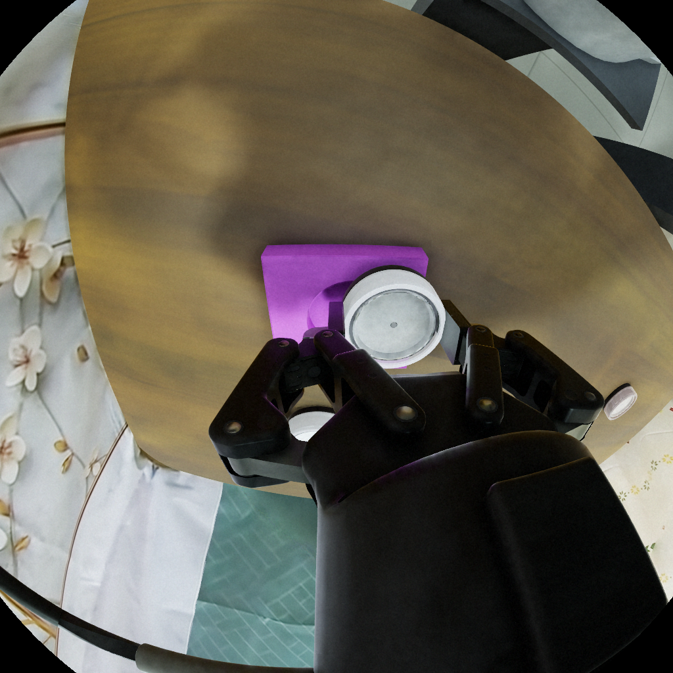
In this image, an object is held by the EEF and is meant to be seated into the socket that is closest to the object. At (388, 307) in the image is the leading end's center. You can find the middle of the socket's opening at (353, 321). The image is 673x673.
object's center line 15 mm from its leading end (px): (393, 322)
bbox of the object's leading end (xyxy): [341, 263, 434, 344]
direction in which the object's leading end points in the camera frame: [-0.01, -0.62, 0.79]
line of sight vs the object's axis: 34.1 degrees
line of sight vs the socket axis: 36.6 degrees
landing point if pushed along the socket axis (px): (387, 301)
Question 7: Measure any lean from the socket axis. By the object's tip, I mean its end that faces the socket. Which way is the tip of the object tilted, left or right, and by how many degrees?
Left, 1.6 degrees
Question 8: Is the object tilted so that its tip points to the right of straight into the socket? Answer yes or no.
no
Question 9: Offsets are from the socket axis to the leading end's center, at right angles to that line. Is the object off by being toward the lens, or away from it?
Toward the lens, 11.8 mm.
